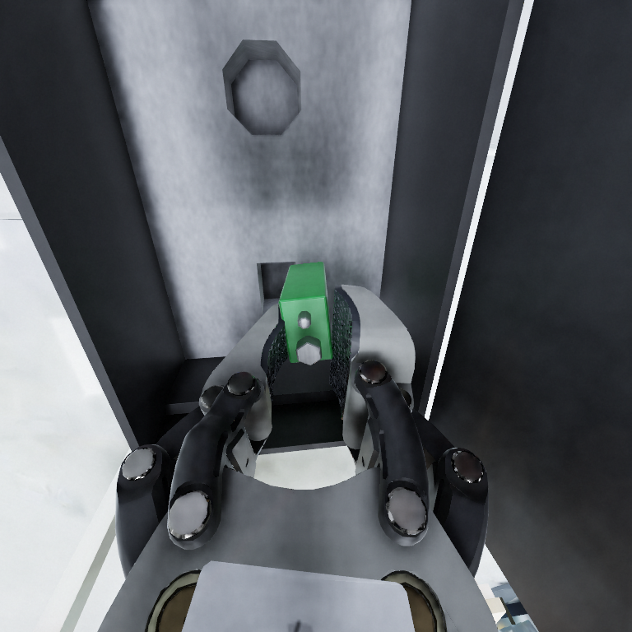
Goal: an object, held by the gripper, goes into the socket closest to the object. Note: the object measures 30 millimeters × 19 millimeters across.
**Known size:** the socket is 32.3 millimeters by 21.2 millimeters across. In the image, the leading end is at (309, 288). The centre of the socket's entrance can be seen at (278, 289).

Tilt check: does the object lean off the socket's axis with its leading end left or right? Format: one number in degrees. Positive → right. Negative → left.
7
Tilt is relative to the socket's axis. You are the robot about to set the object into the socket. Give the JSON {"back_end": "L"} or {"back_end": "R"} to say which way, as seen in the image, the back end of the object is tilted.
{"back_end": "L"}
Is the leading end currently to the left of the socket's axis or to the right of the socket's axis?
Right
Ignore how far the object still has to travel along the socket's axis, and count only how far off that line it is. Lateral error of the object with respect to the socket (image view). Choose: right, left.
Right
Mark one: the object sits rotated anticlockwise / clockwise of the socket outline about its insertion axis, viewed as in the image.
anticlockwise
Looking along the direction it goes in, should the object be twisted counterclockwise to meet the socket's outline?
No.
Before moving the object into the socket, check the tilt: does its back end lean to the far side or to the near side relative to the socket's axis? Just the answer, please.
Near side
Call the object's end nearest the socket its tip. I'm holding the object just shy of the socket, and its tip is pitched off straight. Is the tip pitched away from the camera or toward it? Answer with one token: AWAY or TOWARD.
AWAY
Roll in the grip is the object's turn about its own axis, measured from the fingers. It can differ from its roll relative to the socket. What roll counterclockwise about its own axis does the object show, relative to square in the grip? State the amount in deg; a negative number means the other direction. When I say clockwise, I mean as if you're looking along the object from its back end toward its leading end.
7
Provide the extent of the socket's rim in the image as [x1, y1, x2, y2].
[256, 261, 298, 316]
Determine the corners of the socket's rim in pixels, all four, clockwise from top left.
(256, 263), (295, 261), (298, 313), (262, 316)
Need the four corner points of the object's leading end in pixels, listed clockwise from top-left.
(289, 264), (324, 260), (329, 310), (297, 314)
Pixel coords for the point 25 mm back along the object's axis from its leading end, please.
(308, 306)
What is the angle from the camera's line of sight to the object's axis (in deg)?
21
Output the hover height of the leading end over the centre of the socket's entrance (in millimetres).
2.8
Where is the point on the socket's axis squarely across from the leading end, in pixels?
(278, 291)
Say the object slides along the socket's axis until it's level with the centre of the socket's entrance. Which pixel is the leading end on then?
(309, 286)
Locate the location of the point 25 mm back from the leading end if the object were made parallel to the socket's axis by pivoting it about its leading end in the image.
(314, 308)
